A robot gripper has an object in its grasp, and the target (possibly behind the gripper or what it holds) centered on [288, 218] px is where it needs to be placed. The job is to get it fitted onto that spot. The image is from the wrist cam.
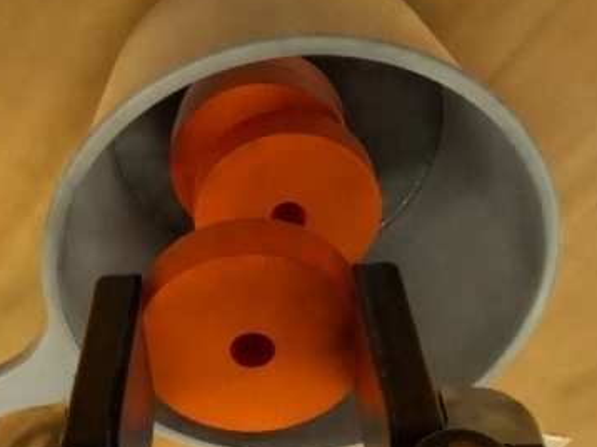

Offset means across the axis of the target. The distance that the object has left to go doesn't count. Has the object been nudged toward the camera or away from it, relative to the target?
Toward it
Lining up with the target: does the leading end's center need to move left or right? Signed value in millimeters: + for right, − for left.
8.4
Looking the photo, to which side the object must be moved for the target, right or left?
Right
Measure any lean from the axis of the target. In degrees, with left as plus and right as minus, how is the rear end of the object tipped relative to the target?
+2°
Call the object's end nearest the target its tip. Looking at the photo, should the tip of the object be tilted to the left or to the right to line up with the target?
To the left.
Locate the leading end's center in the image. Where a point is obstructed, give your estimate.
[251, 310]
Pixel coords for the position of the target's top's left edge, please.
[194, 229]
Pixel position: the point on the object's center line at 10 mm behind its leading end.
[252, 350]
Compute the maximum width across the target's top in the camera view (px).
189
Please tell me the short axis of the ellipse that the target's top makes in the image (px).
158
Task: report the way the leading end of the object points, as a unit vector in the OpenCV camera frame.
[-0.01, -0.61, 0.79]
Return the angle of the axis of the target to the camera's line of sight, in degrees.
32
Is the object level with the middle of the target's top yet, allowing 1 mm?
no
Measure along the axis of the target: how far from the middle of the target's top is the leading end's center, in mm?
30.8 mm
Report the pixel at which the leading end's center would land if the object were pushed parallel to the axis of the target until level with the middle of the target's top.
[243, 211]
